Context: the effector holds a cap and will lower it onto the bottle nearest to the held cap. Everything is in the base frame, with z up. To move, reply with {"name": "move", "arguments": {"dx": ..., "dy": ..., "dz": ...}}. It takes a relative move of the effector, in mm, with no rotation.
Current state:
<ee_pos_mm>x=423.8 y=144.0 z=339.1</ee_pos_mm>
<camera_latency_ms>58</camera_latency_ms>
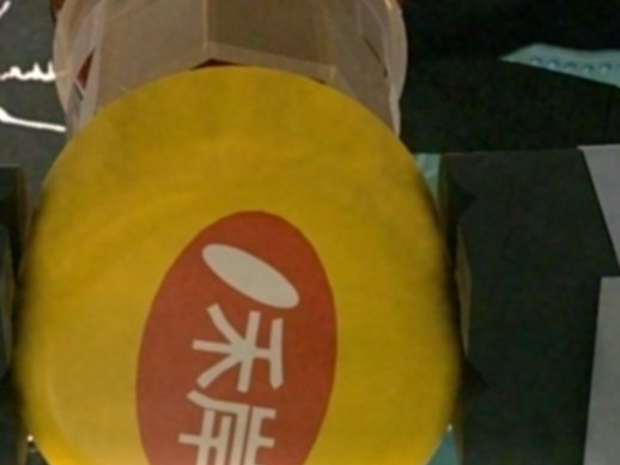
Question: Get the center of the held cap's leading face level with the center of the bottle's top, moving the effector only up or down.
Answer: {"name": "move", "arguments": {"dx": 0.0, "dy": 0.0, "dz": -7.3}}
